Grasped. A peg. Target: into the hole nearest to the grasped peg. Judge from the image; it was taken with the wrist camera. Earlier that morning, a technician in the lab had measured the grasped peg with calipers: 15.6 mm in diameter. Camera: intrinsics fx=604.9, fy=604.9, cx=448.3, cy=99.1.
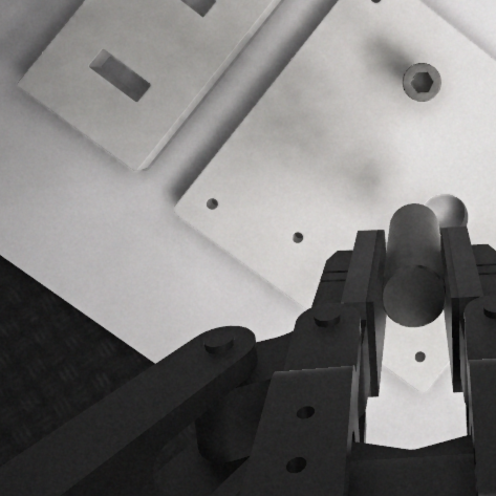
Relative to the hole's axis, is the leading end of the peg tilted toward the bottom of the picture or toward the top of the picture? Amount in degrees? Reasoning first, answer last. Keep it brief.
Leading end at (414, 226)
30 mm back along its center line: (414, 264)
If it were straight, that would be at (417, 253)
The difference has a component of 11.4 px toward the bottom of the picture
At about 3.73 px/mm, that's 11.4 / 3.73 = 3.1 mm
Its back end leans asin(3.1 / 30) = 6° that way, so its leading end points toward the top of the picture
Answer: Up, 6°
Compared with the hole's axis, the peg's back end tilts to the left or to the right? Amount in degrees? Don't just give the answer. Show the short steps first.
Leading end at (414, 226)
30 mm back along its center line: (414, 264)
If it were straight, that would be at (417, 253)
The difference has a component of 3.8 px to the left
At about 3.77 px/mm, that's 3.8 / 3.77 = 1.0 mm
Its back end leans asin(1.0 / 30) = 2° that way, so its leading end points to the right
Answer: Left, 2°
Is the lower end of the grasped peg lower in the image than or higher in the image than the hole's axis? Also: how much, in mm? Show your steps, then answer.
Leading end at (414, 226), hole at (444, 217)
Gap along the axis ≈ 21.6 mm
Pushed straight in, it lands at (412, 212)
Its miss has a component of 6.2 px toward the top of the picture
Scale that way ≈ 2.83 px/mm
Offset = 6.2 / 2.83 = 2.2 mm
Answer: Higher, 2.2 mm
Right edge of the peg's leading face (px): (439, 226)
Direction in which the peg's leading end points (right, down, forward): [-0.06, -0.13, 0.99]
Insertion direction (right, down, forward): [-0.09, -0.03, 1.00]
